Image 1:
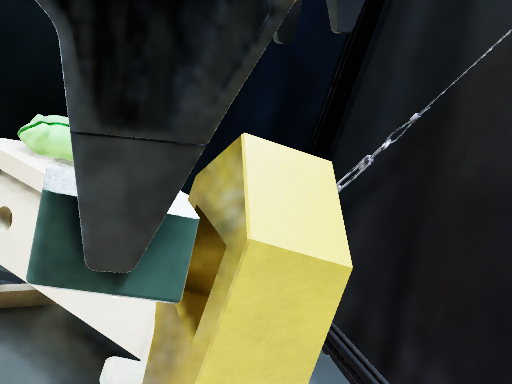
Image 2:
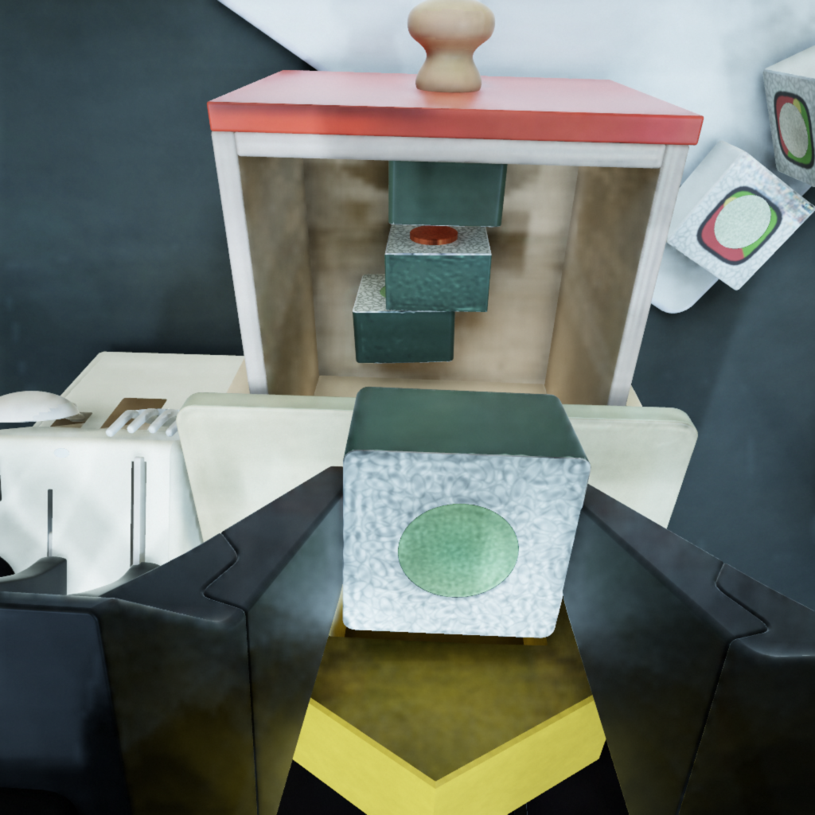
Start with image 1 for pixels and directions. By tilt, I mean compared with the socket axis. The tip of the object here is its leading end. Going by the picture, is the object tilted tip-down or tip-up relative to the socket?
tip-up

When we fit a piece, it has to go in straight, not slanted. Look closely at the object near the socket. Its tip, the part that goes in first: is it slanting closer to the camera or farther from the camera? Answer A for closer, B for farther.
A

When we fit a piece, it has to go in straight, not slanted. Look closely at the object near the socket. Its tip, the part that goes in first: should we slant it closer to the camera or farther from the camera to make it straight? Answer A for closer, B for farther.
B

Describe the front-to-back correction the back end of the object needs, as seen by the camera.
Leaning toward the camera

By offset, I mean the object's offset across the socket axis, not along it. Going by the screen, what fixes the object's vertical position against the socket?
Bring it lower

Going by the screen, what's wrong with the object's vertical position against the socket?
It's high

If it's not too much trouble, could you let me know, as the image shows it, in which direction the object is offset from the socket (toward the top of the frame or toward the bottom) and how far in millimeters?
Toward the top of the frame, 5.6 mm
